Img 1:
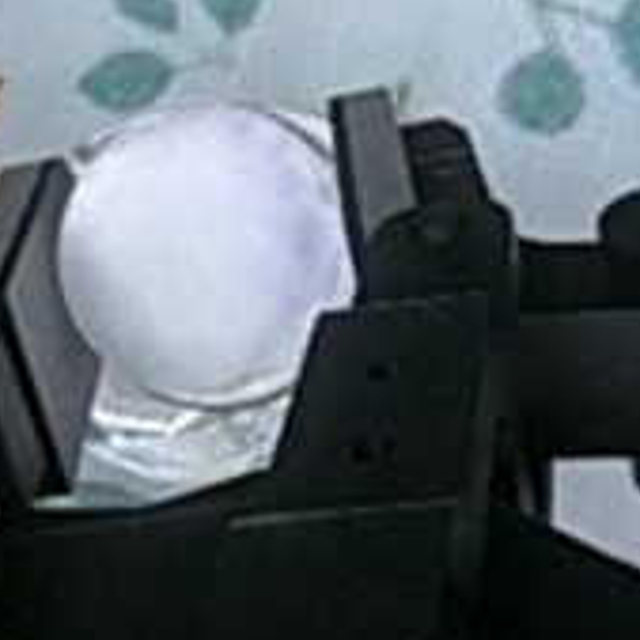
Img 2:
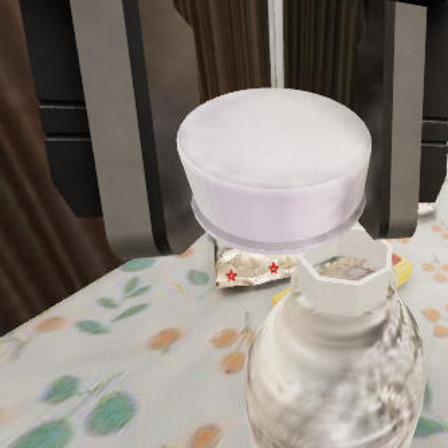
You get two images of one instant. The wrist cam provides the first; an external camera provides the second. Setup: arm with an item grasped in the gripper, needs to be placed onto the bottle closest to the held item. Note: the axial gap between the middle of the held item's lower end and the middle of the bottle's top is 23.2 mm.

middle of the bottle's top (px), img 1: [146, 337]
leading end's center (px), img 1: [222, 269]
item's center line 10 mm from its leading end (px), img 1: [206, 254]
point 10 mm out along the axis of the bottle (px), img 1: [132, 349]
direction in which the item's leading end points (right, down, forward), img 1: [0.17, 0.26, 0.95]
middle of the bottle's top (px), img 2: [347, 250]
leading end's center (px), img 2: [286, 189]
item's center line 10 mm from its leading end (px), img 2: [283, 146]
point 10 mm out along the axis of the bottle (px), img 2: [349, 219]
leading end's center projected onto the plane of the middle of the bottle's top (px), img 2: [290, 278]
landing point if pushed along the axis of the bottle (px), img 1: [244, 249]

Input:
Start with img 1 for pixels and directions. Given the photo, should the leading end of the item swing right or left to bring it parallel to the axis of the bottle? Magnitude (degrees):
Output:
left, 3°

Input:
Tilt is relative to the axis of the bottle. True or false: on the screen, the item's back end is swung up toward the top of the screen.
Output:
True

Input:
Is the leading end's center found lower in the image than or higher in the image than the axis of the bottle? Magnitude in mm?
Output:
higher, 11.3 mm
